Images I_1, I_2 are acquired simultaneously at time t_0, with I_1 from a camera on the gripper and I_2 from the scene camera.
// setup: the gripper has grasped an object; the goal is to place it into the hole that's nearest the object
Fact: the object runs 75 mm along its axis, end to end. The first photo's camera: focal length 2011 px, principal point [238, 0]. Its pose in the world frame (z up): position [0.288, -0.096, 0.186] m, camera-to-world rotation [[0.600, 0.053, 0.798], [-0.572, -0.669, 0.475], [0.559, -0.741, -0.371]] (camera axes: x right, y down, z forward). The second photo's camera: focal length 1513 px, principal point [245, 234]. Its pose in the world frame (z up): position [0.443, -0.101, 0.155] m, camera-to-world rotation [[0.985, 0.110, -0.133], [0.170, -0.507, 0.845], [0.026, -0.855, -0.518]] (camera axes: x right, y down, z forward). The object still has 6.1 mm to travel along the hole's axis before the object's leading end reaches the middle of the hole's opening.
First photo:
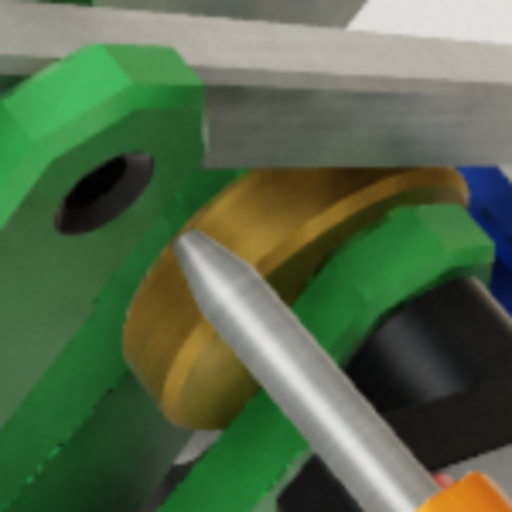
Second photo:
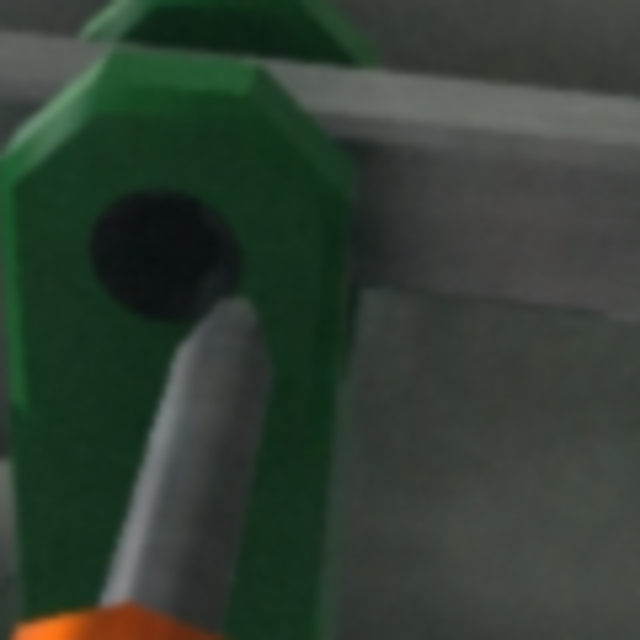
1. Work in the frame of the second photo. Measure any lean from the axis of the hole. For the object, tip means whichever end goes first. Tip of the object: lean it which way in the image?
Right
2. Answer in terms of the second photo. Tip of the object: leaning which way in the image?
Left
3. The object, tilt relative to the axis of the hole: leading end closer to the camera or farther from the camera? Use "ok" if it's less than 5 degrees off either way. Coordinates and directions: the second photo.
ok
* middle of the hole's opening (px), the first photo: [104, 193]
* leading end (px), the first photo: [186, 240]
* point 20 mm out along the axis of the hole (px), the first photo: [233, 364]
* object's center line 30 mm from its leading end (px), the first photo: [401, 497]
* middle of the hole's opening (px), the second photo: [166, 257]
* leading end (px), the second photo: [237, 316]
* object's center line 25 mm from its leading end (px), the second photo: [168, 589]
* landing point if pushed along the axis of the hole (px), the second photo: [253, 265]
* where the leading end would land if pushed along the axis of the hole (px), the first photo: [148, 191]
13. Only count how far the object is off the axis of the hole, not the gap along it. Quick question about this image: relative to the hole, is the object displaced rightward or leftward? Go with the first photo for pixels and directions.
It's displaced rightward.
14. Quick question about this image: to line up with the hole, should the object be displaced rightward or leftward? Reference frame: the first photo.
It should be displaced leftward.
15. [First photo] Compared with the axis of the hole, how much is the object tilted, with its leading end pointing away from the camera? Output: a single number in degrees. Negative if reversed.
-1
